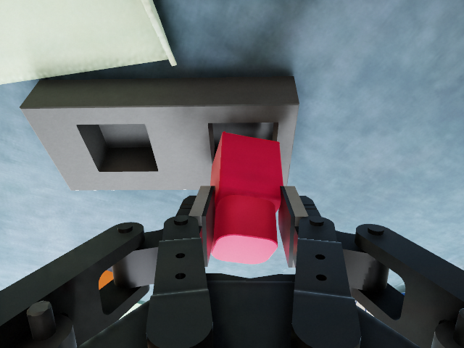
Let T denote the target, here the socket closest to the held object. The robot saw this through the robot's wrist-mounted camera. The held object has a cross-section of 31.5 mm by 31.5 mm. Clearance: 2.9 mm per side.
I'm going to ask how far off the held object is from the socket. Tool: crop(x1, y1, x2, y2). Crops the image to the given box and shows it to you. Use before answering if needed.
crop(150, 40, 390, 280)
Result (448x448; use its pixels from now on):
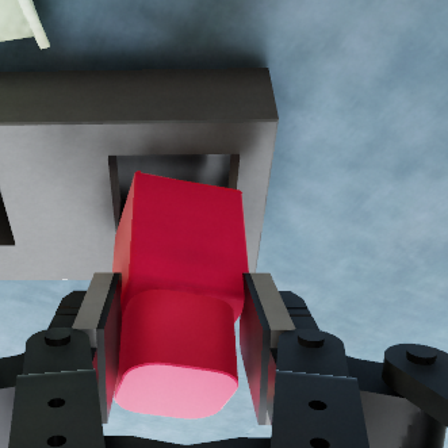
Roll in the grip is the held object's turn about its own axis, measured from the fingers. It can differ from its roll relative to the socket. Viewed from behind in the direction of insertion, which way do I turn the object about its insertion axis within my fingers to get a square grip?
Anticlockwise
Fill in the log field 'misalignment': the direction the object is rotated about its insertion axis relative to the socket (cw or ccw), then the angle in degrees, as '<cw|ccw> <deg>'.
cw 15
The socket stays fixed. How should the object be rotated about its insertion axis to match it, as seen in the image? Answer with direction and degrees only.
counterclockwise 15 degrees
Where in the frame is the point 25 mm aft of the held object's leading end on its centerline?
[175, 283]
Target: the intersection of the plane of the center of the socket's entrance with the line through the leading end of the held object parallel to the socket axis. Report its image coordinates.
[175, 206]
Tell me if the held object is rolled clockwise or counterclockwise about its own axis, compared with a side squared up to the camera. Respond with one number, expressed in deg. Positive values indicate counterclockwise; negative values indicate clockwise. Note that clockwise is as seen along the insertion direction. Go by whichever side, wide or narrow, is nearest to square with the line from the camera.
-15
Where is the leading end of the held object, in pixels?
[175, 215]
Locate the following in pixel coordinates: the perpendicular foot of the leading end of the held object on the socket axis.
[173, 212]
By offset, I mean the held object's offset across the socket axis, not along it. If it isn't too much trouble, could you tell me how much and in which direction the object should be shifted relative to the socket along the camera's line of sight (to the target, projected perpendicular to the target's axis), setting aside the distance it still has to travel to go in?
1.5 mm toward the camera
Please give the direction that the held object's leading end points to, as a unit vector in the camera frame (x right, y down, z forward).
[0.02, -0.78, 0.62]
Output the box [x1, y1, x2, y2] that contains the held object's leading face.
[114, 169, 243, 255]
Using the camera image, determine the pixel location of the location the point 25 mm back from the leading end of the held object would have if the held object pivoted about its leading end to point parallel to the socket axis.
[176, 279]
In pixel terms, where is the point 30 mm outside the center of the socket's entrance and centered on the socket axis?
[174, 279]
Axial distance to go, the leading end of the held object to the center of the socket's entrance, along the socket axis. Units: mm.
4.0 mm
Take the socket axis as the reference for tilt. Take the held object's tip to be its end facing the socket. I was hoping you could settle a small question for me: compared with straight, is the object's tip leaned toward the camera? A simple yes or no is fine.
Yes
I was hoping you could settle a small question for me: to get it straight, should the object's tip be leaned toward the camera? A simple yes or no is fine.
No
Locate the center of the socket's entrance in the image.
[173, 202]
